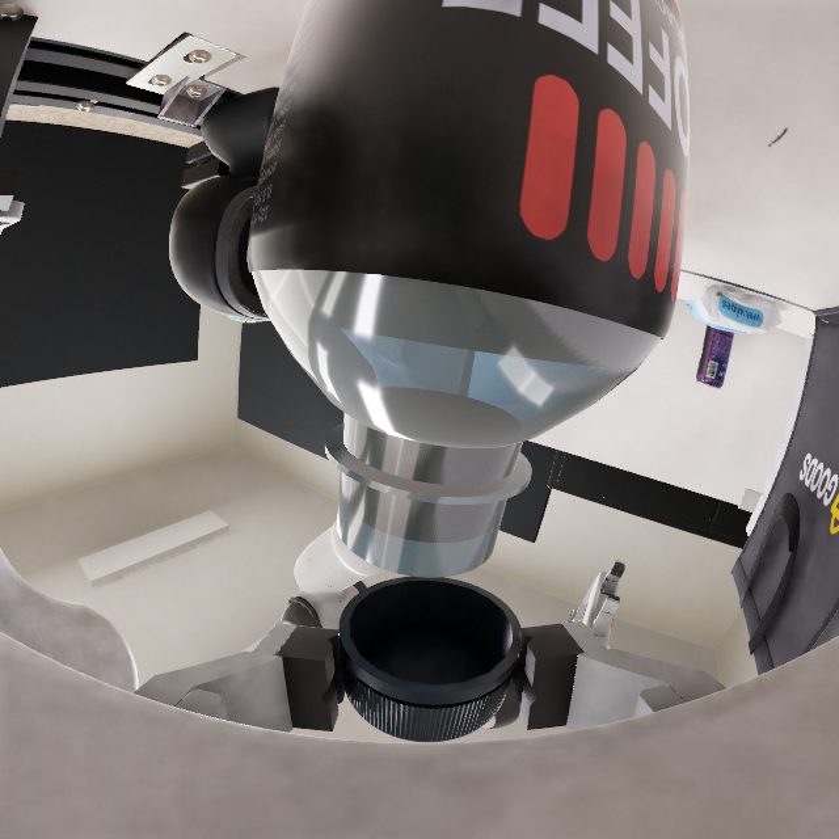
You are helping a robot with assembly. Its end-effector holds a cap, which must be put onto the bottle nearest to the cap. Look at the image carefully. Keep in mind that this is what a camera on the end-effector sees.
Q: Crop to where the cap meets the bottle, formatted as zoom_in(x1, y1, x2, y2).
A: zoom_in(240, 370, 630, 760)
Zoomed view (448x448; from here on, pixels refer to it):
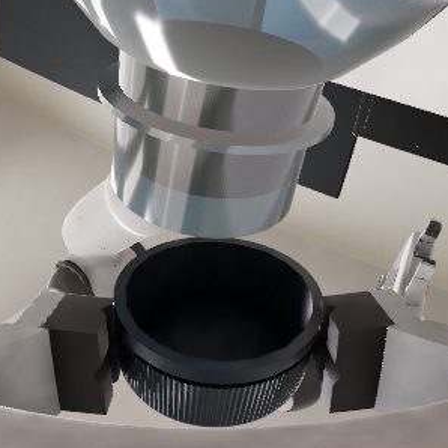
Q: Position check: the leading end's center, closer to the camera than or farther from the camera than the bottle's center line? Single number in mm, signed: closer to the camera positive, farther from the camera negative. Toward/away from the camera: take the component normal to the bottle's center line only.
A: 7.4
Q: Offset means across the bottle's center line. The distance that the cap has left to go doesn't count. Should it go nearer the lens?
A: No
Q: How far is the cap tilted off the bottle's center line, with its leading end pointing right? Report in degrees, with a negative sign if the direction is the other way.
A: -5
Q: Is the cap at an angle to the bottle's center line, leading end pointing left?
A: Yes
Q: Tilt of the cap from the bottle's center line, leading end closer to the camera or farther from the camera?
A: Farther
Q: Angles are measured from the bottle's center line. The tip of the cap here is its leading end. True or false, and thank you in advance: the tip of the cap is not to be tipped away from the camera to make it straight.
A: True
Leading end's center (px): (219, 292)
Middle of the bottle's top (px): (202, 181)
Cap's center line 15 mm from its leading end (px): (213, 345)
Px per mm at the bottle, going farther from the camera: 2.9
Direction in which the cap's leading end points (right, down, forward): [0.07, -0.97, -0.21]
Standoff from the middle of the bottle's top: 19.2 mm
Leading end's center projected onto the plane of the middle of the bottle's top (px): (238, 211)
